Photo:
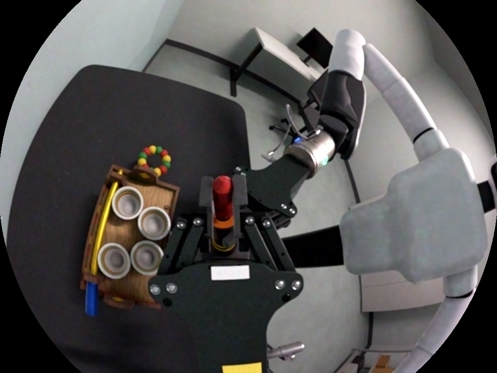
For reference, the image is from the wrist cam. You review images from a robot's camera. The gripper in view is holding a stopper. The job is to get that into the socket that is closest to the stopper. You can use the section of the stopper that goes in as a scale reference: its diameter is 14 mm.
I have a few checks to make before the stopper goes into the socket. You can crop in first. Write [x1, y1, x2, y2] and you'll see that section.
[170, 150, 270, 250]
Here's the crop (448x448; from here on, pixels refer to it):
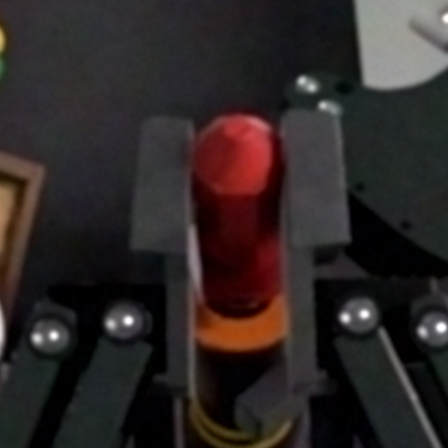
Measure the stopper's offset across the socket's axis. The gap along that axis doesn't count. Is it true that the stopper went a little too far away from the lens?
No
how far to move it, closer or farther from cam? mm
farther, 3.7 mm
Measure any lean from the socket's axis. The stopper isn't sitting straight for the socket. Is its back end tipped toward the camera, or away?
Toward
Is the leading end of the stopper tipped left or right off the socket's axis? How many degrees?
0°
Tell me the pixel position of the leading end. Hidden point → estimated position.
(240, 278)
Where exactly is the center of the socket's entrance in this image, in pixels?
(236, 286)
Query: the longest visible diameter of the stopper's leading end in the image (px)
72 px
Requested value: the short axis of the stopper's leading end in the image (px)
65 px
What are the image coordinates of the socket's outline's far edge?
(235, 255)
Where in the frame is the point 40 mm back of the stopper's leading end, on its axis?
(238, 151)
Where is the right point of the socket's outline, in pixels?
(274, 285)
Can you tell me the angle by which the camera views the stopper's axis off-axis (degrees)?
26°
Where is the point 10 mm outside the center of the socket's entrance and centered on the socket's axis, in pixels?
(235, 257)
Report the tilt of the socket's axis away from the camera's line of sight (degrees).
32°
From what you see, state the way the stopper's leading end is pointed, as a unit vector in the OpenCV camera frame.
[-0.11, 0.57, 0.81]
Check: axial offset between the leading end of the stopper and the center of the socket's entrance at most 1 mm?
No
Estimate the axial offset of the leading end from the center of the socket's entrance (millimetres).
8.3 mm
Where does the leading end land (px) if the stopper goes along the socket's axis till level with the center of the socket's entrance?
(241, 302)
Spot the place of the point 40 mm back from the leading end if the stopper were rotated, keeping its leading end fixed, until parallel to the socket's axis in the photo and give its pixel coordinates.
(236, 126)
